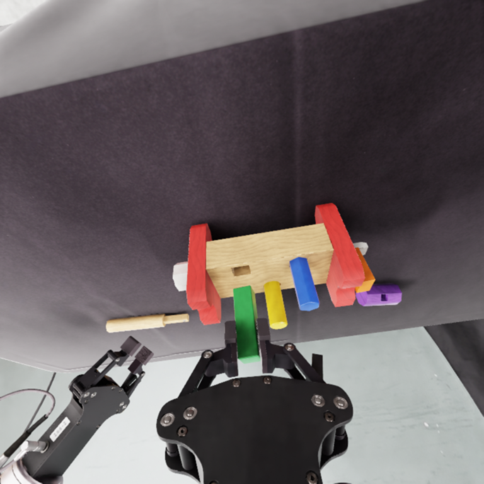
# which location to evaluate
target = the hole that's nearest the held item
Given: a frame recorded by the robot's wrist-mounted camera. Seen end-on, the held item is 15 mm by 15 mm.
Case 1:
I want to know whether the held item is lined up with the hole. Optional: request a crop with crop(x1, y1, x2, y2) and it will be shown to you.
crop(160, 230, 300, 370)
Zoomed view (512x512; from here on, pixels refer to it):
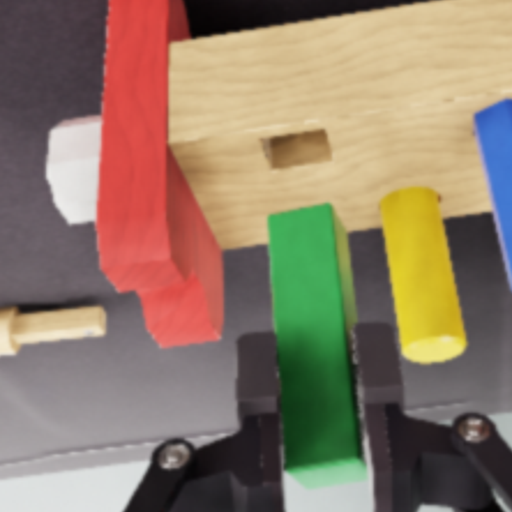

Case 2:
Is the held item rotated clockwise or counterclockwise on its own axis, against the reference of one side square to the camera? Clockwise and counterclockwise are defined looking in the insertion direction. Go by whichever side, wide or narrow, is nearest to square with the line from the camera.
counterclockwise

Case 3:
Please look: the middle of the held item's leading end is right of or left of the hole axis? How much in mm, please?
right, 0.5 mm

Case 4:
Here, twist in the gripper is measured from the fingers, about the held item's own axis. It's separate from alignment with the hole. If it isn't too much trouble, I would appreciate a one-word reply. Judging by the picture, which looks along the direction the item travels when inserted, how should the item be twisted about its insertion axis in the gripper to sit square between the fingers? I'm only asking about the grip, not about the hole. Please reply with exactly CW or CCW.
CW

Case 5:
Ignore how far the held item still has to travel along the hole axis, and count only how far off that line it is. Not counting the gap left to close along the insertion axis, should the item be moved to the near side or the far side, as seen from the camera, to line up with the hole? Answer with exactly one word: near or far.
far

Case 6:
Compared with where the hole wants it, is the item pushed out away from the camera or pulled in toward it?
Pulled in

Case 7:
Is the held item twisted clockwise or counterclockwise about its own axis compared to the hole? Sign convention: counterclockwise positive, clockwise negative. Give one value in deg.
7

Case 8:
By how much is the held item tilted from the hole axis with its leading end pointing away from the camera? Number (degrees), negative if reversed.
1
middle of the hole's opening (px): [298, 151]
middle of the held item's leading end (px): [307, 221]
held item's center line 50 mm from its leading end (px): [329, 454]
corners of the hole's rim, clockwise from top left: [260, 139], [326, 129], [334, 162], [272, 171]
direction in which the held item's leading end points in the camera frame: [-0.08, -0.77, 0.63]
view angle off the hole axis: 58°
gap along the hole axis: 20.0 mm
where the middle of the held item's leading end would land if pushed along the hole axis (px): [299, 145]
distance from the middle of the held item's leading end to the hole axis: 2.4 mm
